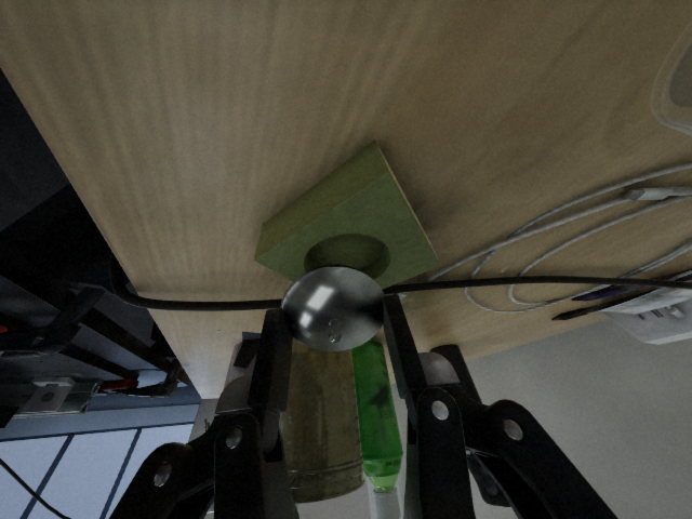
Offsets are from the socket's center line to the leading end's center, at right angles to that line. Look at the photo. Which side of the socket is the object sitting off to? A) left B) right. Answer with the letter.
A

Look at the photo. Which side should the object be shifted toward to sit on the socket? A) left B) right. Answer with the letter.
B

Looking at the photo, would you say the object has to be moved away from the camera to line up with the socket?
Yes

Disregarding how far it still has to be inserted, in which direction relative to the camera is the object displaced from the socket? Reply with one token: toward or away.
toward

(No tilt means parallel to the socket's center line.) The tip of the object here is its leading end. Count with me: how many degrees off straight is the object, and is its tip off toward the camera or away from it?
26 degrees, away from the camera.

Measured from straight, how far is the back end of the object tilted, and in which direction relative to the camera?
26°, toward the camera

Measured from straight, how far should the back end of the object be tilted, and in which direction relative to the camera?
26°, away from the camera
